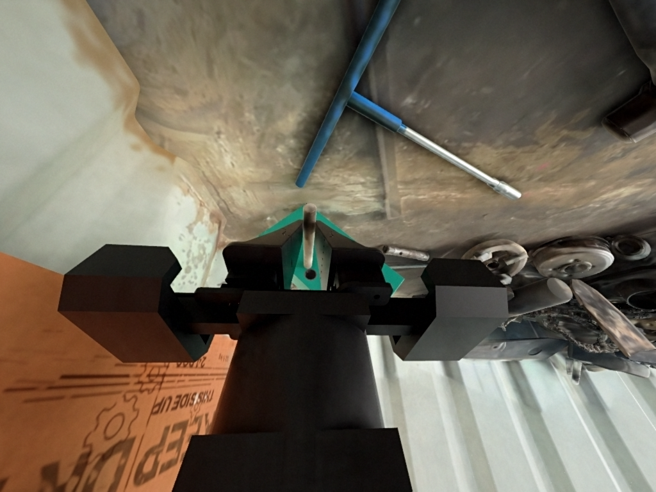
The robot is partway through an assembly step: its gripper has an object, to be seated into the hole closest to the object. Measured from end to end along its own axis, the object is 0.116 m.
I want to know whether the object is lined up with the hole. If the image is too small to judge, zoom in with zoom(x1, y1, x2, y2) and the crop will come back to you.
zoom(260, 220, 360, 320)
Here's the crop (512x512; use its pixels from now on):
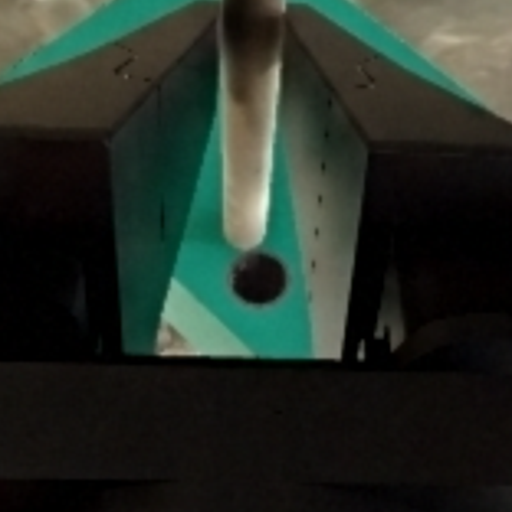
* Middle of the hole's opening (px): (258, 278)
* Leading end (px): (244, 232)
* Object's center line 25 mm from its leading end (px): (246, 190)
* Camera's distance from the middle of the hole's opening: 25.4 cm
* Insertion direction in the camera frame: [-0.10, 0.54, 0.84]
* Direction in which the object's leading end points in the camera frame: [-0.10, 0.46, 0.88]
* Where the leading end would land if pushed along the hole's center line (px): (244, 242)
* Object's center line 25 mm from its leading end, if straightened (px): (246, 181)
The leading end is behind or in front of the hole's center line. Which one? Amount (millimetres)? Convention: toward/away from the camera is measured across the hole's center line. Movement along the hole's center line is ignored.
Behind, 9.8 mm
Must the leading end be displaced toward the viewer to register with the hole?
Yes
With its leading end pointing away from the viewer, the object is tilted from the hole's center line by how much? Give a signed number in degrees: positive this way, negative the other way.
5.2
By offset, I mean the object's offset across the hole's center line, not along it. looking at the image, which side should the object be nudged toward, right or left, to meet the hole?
right
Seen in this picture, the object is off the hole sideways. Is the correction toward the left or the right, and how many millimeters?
Toward the right, 4.1 mm
